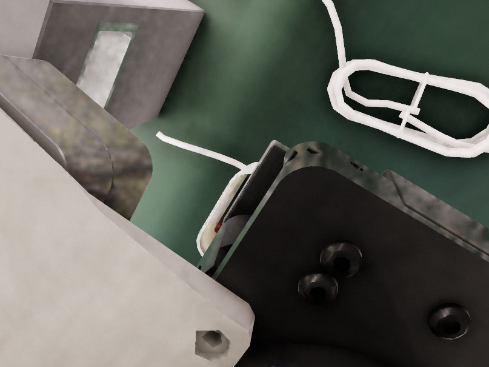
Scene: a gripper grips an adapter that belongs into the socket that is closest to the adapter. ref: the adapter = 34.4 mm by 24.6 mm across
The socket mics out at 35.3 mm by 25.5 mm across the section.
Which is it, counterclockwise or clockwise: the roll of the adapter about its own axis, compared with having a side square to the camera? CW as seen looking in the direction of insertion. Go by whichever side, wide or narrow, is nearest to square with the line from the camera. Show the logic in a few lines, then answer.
Across its leading end, its midline runs from (201, 232) to (242, 163)
Square to the camera, that would run from (199, 234) to (244, 163)
So it's rolled about 17° counterclockwise
Final answer: counterclockwise
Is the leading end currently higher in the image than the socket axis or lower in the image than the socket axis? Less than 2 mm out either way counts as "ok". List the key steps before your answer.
Leading end at (221, 199), socket at (99, 78)
Gap along the axis ≈ 57.8 mm
Pushed straight in, it lands at (80, 111)
Its miss has a component of 38.1 px down in the image
Scale that way ≈ 2.9 px/mm
Offset = 38.1 / 2.9 = 13.1 mm
Final answer: lower
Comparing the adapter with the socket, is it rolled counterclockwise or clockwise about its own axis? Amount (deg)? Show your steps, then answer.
Across its leading end, its midline runs from (201, 232) to (242, 163)
Matched to the socket, that would run from (203, 230) to (241, 164)
So it's rolled about 7° clockwise
Final answer: 7° clockwise
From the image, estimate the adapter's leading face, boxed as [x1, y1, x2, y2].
[192, 158, 248, 242]
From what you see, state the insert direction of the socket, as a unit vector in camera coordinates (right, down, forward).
[-0.85, -0.53, 0.04]
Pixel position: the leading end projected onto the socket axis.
(242, 166)
